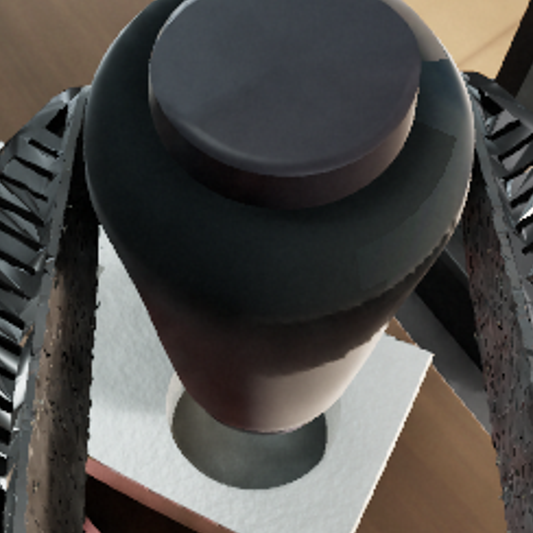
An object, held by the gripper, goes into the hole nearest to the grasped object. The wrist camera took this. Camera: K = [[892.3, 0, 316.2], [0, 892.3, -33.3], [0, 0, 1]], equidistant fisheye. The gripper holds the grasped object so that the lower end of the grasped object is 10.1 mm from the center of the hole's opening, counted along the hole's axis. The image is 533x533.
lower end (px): (263, 361)
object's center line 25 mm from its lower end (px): (265, 333)
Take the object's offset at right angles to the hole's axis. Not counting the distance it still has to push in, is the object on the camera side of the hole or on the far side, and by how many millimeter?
On the far side, 9 mm.
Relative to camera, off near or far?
Far
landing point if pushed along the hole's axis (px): (261, 373)
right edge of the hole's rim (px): (340, 420)
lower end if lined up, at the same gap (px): (255, 396)
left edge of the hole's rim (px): (167, 389)
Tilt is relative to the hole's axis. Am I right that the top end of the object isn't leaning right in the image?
Yes
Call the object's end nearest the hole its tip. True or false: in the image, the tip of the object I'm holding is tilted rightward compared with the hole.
True
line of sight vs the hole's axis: 14°
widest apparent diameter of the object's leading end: 156 px
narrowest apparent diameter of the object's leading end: 145 px
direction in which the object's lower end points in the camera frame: [-0.07, 0.64, 0.77]
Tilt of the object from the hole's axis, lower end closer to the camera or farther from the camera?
farther
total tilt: 3°
